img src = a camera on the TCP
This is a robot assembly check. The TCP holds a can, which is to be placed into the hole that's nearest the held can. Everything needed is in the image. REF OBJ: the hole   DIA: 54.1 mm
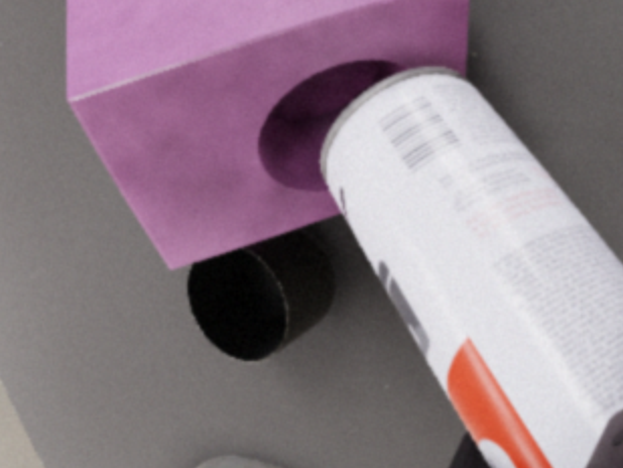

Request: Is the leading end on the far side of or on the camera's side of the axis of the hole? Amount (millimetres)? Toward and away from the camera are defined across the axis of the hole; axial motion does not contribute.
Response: far side, 6.1 mm

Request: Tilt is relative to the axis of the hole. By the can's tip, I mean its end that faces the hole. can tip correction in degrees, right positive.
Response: 5

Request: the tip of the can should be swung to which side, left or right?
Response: right
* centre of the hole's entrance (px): (346,131)
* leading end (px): (399,135)
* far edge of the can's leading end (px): (419,177)
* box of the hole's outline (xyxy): [258, 60, 428, 191]
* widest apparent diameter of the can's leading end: 174 px
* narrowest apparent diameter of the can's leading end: 103 px
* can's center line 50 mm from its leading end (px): (488,263)
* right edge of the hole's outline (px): (426,89)
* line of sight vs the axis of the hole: 50°
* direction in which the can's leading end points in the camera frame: [-0.42, -0.63, 0.65]
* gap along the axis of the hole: 6.1 mm
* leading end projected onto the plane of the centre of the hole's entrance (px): (392,121)
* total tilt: 5°
